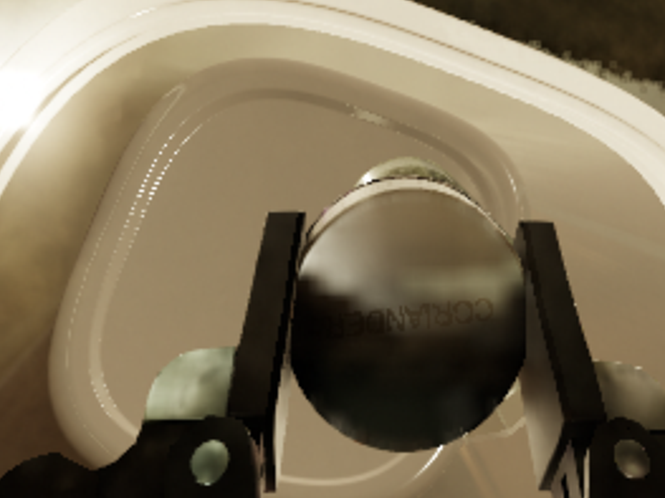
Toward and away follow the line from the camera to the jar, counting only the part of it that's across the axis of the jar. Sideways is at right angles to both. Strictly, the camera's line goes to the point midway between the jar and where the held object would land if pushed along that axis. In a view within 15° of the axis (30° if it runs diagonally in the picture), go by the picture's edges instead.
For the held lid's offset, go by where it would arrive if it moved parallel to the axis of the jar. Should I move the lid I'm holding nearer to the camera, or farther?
I should move it farther.
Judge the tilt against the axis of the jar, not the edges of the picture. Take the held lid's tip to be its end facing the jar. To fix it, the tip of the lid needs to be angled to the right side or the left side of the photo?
It needs to be angled to the left side.
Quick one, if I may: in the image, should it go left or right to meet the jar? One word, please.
right
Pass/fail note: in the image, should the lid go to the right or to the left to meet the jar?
To the right
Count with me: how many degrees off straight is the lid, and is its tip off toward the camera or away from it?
12 degrees, away from the camera.
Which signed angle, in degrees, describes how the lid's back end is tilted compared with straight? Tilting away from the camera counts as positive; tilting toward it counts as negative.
-12°
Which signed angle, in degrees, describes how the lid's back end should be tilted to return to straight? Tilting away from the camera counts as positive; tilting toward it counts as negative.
+12°
